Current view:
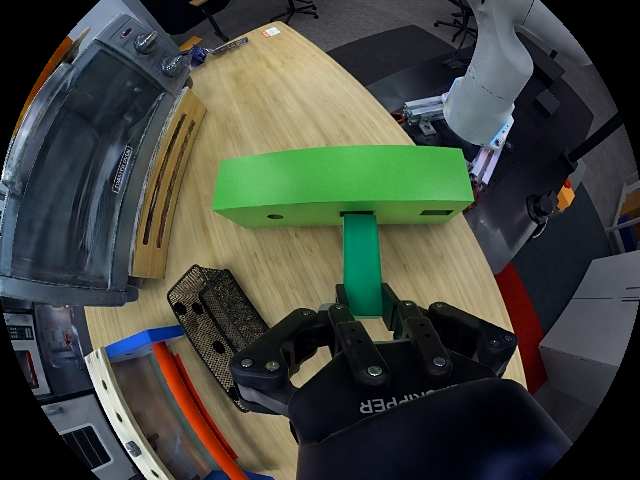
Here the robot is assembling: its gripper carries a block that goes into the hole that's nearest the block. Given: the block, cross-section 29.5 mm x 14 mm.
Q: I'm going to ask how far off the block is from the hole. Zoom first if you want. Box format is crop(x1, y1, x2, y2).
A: crop(300, 200, 440, 340)
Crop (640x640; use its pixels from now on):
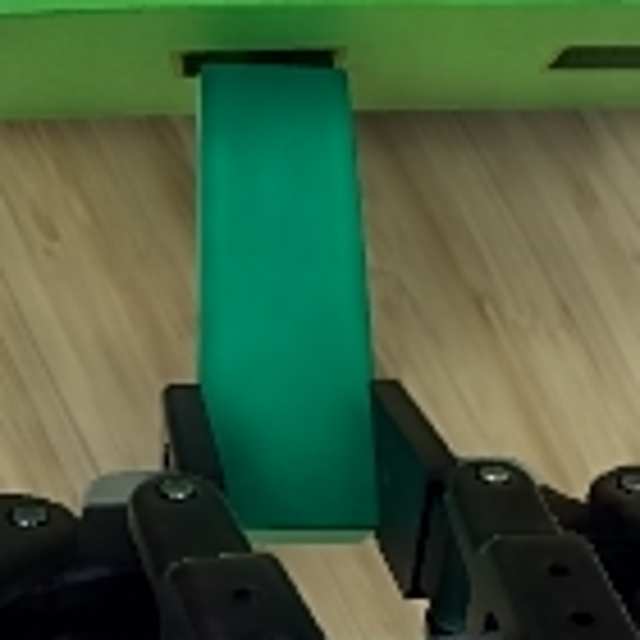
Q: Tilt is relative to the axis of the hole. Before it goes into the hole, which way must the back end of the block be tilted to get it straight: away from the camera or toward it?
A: The back end must be tilted 20° away from the camera.
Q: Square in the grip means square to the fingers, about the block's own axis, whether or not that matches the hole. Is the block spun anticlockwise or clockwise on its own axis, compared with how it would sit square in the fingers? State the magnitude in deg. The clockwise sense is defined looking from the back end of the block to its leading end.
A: 2 degrees anticlockwise
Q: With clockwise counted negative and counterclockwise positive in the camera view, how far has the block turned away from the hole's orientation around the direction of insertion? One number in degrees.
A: -6°
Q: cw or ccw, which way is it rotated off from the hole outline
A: cw
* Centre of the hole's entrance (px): (258, 63)
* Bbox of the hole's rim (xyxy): [178, 48, 338, 76]
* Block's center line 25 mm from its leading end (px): (276, 190)
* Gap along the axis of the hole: 4.4 mm
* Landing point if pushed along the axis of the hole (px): (269, 63)
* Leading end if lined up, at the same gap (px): (258, 83)
